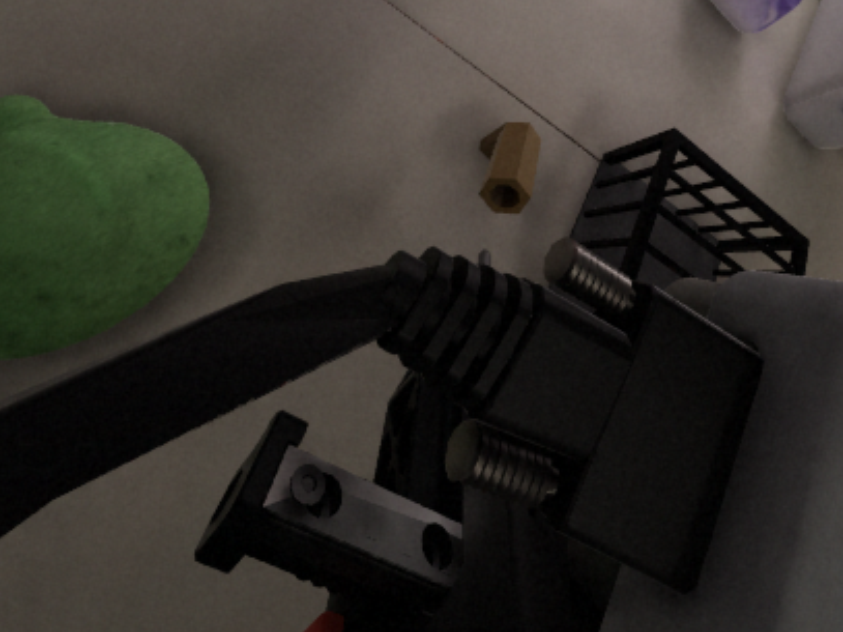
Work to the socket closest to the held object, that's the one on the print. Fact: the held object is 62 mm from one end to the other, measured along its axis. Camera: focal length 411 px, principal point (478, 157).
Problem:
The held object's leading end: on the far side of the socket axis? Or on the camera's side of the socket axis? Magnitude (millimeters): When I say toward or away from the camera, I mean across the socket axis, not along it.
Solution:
Far side, 4 mm
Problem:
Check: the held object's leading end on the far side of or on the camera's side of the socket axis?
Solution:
Far side
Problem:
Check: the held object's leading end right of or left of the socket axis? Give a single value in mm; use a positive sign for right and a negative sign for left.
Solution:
-2
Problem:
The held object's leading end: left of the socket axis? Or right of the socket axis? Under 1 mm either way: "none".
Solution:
Left
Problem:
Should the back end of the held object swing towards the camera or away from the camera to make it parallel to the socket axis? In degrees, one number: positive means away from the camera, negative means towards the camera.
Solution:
+13
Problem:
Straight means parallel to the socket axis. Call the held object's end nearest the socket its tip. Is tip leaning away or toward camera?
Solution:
away
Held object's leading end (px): (485, 252)
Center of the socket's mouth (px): (504, 196)
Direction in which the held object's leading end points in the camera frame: [0.07, -0.42, 0.90]
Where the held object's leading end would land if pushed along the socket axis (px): (499, 201)
